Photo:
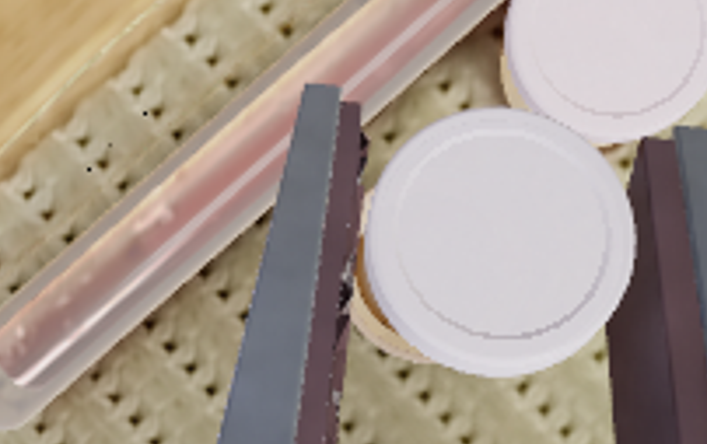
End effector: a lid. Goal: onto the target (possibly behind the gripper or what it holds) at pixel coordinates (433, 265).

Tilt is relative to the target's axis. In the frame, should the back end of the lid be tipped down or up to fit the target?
down

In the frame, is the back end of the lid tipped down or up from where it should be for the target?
up

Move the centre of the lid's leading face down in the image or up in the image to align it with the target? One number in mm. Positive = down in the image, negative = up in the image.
1

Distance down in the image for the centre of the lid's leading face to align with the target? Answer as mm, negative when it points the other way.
1

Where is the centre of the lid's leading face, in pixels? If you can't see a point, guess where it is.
x=494, y=247

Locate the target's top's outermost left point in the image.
x=334, y=265

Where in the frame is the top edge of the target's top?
x=432, y=166

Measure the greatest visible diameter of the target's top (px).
199

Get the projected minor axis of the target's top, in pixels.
193

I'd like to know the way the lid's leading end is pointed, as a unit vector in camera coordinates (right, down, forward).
[-0.03, 0.28, 0.96]

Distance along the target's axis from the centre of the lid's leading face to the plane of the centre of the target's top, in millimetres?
Hard to tell from nearly end-on: about 15 to 33 mm. A look from the side would settle it.

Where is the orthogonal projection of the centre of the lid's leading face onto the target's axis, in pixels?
x=439, y=263

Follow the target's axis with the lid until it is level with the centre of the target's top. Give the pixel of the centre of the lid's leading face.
x=478, y=251
